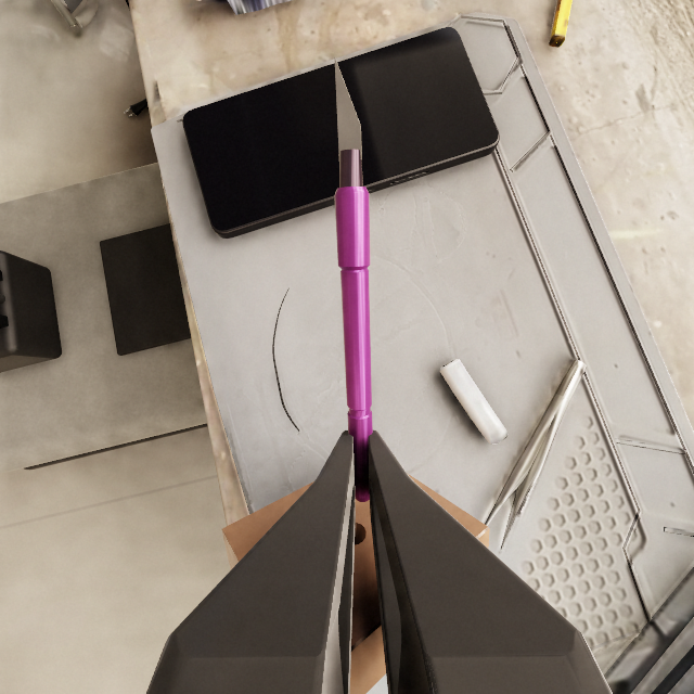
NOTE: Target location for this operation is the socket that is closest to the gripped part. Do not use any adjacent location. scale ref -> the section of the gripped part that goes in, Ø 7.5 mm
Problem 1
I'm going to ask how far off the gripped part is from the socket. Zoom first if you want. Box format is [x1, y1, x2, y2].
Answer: [280, 410, 440, 570]
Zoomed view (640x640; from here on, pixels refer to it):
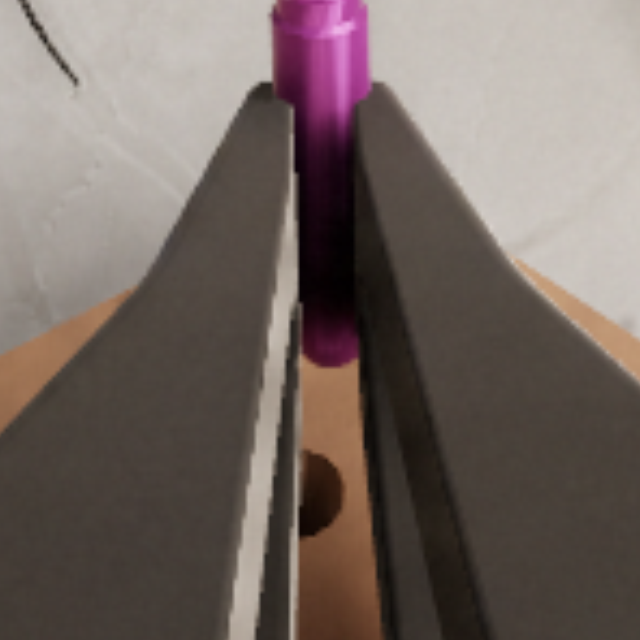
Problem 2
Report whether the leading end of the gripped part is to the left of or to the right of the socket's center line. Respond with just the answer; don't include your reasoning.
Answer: right
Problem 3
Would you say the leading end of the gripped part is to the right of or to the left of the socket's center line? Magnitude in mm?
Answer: right, 4.5 mm
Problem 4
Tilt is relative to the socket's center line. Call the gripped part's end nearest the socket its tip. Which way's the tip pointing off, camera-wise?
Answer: Away from the camera.
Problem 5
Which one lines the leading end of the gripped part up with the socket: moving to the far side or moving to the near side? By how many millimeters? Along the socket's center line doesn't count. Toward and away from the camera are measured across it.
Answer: near side, 2.4 mm
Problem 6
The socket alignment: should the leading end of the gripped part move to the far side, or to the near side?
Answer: near side
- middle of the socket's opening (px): (287,492)
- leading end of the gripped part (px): (331,345)
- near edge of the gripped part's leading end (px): (334,377)
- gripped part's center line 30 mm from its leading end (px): (319,29)
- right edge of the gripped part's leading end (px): (374,342)
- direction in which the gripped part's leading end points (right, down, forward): [0.04, 0.94, 0.33]
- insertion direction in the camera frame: [0.07, 0.95, 0.30]
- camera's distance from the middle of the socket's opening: 13.4 cm
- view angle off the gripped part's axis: 48°
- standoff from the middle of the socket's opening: 12.6 mm
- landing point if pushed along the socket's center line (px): (339,466)
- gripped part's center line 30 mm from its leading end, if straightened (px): (310,23)
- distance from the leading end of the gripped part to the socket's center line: 5.1 mm
